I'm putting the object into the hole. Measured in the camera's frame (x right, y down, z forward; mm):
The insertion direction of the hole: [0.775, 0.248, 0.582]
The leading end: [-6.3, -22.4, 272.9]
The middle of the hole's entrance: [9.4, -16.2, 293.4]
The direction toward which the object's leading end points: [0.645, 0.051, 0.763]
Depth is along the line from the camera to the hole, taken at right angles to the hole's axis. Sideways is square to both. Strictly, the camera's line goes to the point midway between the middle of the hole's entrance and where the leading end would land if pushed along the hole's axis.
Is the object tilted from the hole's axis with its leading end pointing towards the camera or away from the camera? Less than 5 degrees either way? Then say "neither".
away
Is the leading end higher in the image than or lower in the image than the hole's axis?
higher
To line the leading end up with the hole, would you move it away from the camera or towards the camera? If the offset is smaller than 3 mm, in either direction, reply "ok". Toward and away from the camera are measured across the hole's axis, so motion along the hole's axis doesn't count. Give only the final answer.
away
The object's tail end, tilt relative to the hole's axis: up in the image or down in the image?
down
